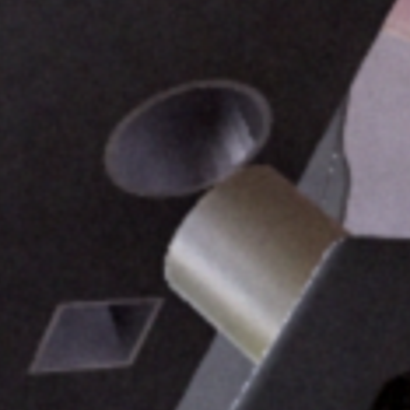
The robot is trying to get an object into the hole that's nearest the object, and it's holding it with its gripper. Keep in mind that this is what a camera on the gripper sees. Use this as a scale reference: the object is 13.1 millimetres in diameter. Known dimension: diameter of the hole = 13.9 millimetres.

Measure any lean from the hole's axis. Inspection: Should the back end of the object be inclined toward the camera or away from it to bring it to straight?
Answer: The back end should be inclined 6° toward the camera.
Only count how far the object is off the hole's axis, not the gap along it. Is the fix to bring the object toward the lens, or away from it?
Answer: Away from the lens, 2.1 mm.
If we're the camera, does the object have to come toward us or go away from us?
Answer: away from us
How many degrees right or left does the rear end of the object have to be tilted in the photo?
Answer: 24° left.
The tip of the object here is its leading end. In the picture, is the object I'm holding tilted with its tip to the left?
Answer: Yes
